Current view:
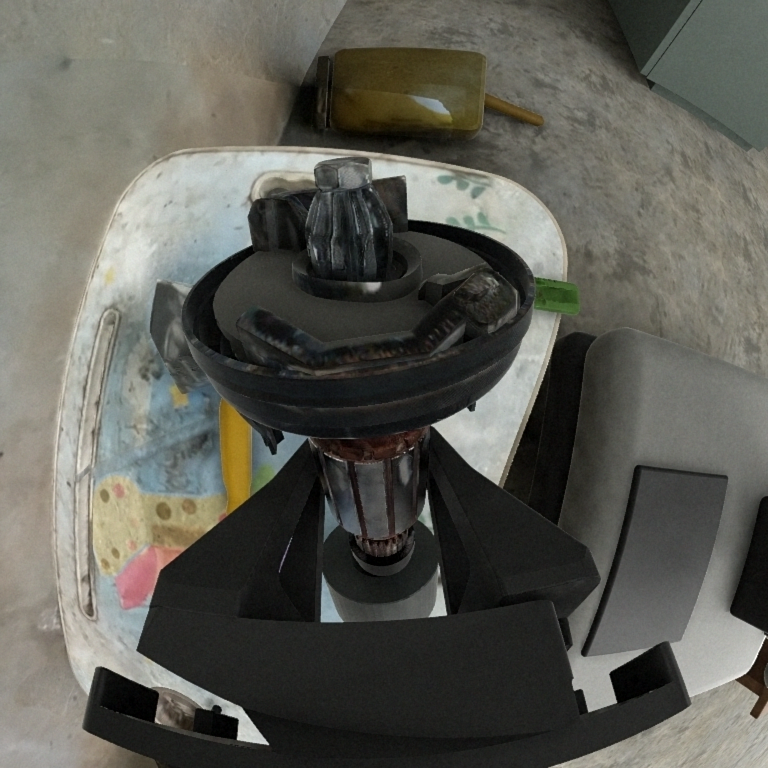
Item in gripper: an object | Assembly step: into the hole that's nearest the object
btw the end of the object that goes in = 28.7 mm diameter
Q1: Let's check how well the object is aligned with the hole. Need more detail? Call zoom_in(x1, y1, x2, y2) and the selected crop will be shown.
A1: zoom_in(180, 290, 540, 650)
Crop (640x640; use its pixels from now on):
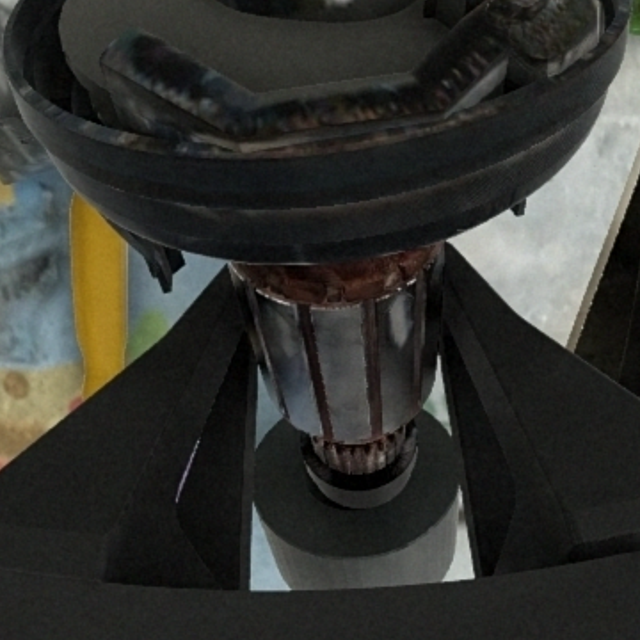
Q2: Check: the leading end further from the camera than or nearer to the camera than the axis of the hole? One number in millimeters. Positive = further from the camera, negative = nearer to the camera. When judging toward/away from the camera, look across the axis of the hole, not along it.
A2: -8.2
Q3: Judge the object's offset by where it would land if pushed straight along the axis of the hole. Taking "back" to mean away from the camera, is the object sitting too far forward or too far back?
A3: too far forward
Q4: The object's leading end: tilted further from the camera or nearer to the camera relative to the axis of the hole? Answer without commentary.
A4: further
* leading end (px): (361, 464)
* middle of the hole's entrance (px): (354, 467)
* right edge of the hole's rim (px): (405, 460)
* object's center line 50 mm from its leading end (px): (350, 367)
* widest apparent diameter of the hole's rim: 104 px
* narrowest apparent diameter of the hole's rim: 82 px
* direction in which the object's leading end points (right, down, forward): [0.05, 0.75, 0.65]
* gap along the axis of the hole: 12.4 mm
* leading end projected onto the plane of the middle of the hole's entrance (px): (365, 489)
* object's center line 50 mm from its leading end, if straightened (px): (345, 329)
